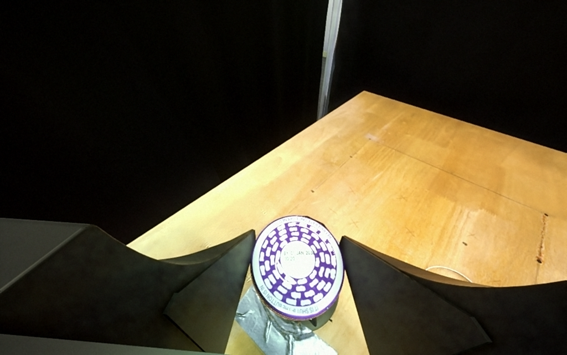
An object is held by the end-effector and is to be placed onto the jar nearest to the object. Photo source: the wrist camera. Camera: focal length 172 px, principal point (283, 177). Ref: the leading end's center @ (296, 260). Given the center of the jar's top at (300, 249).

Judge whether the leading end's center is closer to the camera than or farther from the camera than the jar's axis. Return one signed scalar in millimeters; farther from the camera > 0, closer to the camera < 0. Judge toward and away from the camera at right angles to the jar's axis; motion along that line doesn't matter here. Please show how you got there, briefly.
Leading end at (296, 260), jar at (300, 249)
Gap along the axis ≈ 7.4 mm
Pushed straight on, it lands at (296, 263)
Its miss has a component of 14.9 px closer to the camera
Scale that way ≈ 1.35 px/mm
Offset = 14.9 / 1.35 = 11.0 mm
Answer: -11.0
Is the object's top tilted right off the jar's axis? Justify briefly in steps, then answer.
Leading end at (296, 260)
10 mm back along its center line: (298, 257)
If it were straight, that would be at (296, 256)
The difference has a component of 1.6 px right
At about 1.46 px/mm, that's 1.6 / 1.46 = 1.1 mm
Its top leans asin(1.1 / 10) = 6° that way, so its leading end points left
Answer: yes
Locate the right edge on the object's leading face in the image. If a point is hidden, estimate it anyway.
(342, 267)
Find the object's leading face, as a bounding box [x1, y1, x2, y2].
[250, 218, 342, 320]
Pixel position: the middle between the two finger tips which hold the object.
(296, 236)
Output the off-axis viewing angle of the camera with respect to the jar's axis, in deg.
18
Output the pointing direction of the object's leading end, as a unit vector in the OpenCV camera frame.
[-0.06, 0.61, 0.79]
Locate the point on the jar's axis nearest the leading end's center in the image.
(300, 245)
